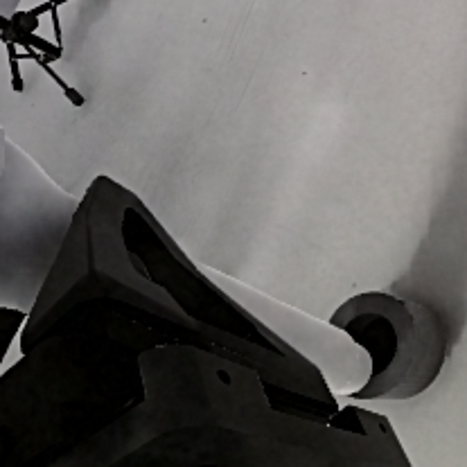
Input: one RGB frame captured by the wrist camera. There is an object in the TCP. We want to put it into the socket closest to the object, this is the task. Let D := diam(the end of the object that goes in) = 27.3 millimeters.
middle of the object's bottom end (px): (350, 369)
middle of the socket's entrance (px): (366, 345)
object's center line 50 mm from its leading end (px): (292, 350)
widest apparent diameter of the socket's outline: 67 px
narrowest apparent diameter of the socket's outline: 57 px
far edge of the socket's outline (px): (338, 341)
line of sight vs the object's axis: 30 deg
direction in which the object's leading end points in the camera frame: [0.69, 0.48, 0.54]
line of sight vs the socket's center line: 28 deg
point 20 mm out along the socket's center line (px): (346, 341)
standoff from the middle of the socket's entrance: 4.3 mm
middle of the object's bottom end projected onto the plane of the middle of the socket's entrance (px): (354, 369)
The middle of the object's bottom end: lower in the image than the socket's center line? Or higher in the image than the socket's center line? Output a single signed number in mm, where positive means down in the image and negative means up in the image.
12.6
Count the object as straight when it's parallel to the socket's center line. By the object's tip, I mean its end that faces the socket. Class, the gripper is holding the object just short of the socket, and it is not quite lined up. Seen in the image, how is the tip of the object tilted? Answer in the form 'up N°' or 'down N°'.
down 5°
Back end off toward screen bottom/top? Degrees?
Toward screen top, 5°
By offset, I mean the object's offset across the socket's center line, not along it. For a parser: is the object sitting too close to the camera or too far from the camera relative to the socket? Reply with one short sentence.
It is too far from the camera.
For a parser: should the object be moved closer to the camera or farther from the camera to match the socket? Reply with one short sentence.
It should be moved closer to the camera.
